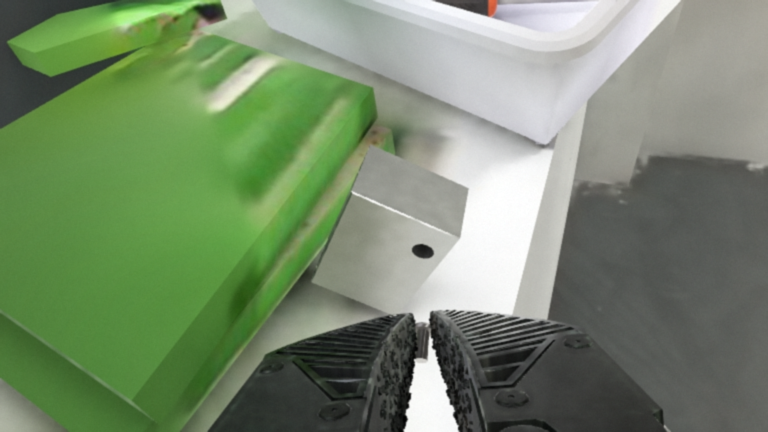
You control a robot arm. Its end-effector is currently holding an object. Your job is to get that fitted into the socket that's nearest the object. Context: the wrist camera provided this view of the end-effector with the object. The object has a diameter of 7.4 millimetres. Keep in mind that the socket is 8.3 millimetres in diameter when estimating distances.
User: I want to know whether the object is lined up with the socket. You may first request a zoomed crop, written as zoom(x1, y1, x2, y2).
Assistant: zoom(330, 150, 560, 380)
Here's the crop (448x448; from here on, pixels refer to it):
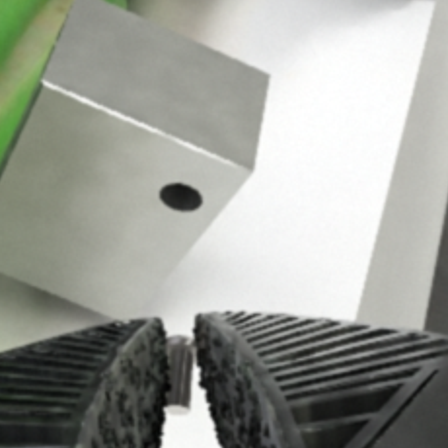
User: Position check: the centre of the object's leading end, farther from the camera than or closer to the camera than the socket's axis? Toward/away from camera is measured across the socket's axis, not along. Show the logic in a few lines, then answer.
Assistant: Leading end at [182, 342], socket at [180, 197]
Gap along the axis ≈ 35.1 mm
Pushed straight in, it lands at [216, 174]
Its miss has a component of 30.6 px closer to the camera
Scale that way ≈ 3.47 px/mm
Offset = 30.6 / 3.47 = 8.8 mm
Answer: Closer
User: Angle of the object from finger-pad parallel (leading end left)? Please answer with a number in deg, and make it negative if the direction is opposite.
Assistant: -8
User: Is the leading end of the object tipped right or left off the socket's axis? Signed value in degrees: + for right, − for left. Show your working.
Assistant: Leading end at [182, 342]
10 mm back along its center line: [177, 404]
If it were straight, that would be at [170, 400]
The difference has a component of 8.4 px right
At about 6.79 px/mm, that's 8.4 / 6.79 = 1.2 mm
Its tail end leans asin(1.2 / 10) = 7° that way, so its leading end points left
Answer: -7
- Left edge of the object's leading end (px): [158, 339]
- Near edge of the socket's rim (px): [183, 183]
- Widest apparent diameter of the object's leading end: 47 px
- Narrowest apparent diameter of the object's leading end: 21 px
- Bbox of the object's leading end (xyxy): [158, 331, 205, 353]
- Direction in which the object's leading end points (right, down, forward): [0.11, -0.78, 0.62]
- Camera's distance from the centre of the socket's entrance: 17.8 cm
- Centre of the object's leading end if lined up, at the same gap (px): [142, 361]
